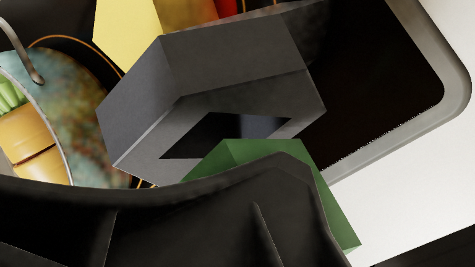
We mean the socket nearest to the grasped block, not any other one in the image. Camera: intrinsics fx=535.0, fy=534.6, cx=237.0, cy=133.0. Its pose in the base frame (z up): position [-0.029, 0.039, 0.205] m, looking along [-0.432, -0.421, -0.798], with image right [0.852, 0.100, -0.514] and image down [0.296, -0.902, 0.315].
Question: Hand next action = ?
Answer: Tilt the grasped block's tail end 5 degrees left, pivoting on its leading end. Shift the grasped block 13 mm away from the camera. Then guide it straight in.

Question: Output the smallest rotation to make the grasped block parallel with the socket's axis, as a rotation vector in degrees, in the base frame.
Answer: [0, -3, -4]

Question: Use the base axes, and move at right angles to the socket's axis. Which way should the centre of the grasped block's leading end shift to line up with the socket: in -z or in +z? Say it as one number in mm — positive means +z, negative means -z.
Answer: -9

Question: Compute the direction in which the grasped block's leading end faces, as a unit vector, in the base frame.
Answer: [-0.78, 0.52, -0.35]

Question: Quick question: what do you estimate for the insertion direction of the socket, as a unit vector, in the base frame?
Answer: [-0.72, 0.58, -0.39]
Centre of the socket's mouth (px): (227, 137)
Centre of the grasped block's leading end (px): (238, 162)
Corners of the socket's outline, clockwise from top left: (158, 158), (209, 111), (292, 117), (241, 158)
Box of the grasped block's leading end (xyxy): [172, 138, 300, 188]
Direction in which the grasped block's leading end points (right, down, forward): [-0.43, -0.81, 0.39]
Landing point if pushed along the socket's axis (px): (222, 123)
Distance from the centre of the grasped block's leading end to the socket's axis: 13 mm
